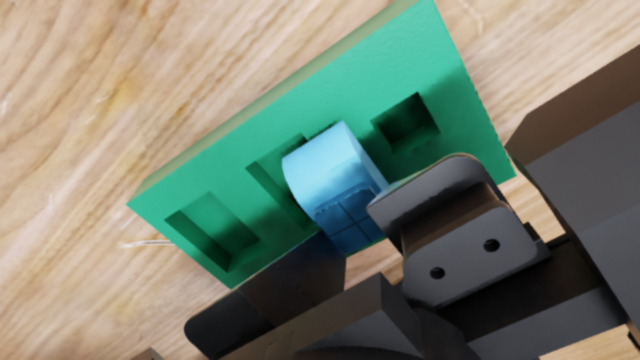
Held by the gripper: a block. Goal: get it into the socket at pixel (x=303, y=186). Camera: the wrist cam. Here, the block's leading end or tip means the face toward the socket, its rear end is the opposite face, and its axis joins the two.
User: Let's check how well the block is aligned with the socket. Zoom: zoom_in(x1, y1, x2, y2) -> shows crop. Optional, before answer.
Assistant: zoom_in(210, 0, 570, 360)
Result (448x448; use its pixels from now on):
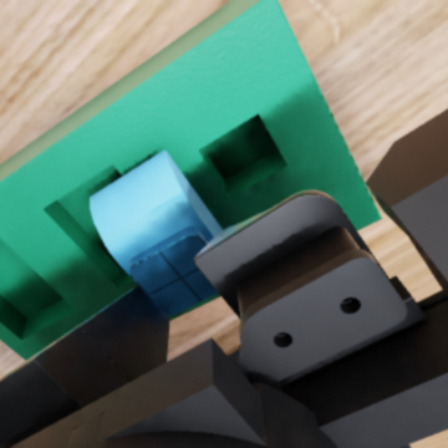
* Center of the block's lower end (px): [164, 221]
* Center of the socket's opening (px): [115, 232]
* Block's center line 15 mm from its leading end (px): [166, 246]
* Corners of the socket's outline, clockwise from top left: [42, 209], [112, 164], [184, 253], [118, 288]
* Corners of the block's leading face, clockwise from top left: [89, 197], [165, 149], [233, 244], [163, 281]
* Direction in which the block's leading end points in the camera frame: [-0.01, -0.55, 0.83]
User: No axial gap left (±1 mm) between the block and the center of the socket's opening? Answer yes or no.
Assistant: No
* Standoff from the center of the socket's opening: 11.3 mm
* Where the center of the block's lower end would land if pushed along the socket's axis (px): [162, 205]
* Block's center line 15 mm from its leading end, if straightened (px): [166, 246]
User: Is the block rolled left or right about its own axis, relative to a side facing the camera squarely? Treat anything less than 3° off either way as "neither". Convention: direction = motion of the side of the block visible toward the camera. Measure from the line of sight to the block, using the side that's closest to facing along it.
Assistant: Left
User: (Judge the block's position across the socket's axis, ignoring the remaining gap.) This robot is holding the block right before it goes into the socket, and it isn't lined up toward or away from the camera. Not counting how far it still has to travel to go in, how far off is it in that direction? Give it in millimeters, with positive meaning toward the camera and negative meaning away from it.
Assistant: +12.5 mm
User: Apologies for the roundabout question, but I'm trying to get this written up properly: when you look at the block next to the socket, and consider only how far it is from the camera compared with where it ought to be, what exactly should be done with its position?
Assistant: Move it farther from the camera
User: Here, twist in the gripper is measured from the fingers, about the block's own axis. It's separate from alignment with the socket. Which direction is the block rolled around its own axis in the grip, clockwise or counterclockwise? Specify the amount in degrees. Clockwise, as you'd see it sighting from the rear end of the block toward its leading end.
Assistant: 5° clockwise
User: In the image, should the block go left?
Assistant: Yes
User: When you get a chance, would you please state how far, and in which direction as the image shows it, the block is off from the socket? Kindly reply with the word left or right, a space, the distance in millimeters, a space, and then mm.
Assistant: right 18.4 mm
